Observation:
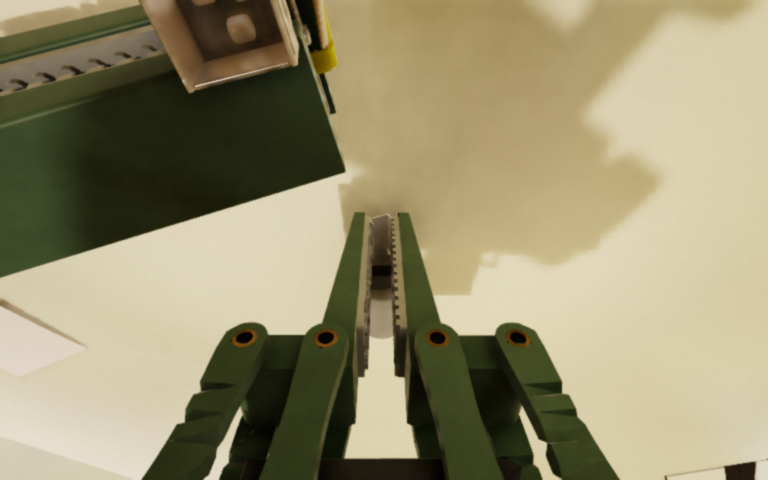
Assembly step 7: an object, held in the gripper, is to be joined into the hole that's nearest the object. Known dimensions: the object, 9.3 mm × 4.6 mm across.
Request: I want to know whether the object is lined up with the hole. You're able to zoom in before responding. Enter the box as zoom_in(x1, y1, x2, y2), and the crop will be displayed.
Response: zoom_in(340, 180, 440, 280)
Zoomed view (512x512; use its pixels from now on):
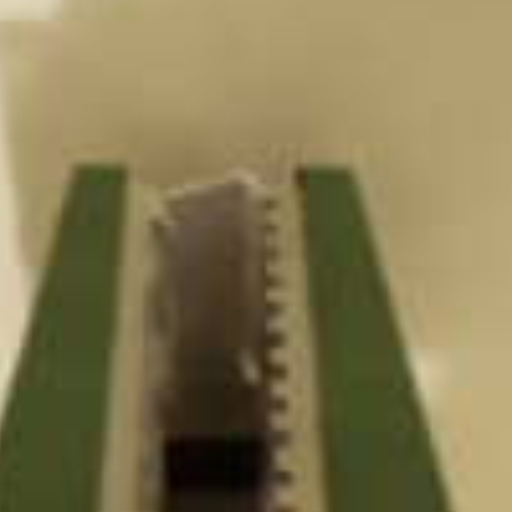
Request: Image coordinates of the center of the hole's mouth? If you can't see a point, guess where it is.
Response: (204,465)
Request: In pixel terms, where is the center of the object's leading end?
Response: (208,374)
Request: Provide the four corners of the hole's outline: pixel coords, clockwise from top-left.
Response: (140,439), (269,436), (270,491), (137,494)
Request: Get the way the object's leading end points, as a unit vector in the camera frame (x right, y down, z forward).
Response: [-0.01, 0.77, 0.63]
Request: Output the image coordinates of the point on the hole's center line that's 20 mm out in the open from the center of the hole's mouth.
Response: (195,291)
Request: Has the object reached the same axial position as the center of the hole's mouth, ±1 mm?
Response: No
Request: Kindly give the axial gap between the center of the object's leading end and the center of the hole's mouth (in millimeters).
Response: 3.3 mm
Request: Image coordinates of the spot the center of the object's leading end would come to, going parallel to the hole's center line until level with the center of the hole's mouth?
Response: (209,400)
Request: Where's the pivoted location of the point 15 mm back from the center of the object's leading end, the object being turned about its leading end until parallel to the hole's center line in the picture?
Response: (202,244)
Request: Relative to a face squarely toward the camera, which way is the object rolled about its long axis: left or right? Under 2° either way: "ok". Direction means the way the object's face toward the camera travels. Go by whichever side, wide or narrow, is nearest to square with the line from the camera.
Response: Right
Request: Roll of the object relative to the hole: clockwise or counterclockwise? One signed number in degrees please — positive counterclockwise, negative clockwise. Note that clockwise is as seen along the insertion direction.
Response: 24
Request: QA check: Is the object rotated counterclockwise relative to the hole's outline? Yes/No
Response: Yes
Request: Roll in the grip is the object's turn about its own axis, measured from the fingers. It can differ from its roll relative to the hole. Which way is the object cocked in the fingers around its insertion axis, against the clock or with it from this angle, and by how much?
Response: Against the clock, 23°
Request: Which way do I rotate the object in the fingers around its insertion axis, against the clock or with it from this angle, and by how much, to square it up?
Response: With the clock, 23°
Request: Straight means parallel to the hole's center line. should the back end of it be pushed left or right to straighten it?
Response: left
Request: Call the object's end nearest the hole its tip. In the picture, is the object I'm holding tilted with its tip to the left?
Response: Yes
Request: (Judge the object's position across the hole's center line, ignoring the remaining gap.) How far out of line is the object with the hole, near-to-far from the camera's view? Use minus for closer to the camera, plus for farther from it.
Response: +8.2 mm
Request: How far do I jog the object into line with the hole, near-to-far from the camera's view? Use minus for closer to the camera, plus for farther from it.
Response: -8.2 mm
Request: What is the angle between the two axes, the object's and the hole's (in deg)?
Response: 2°
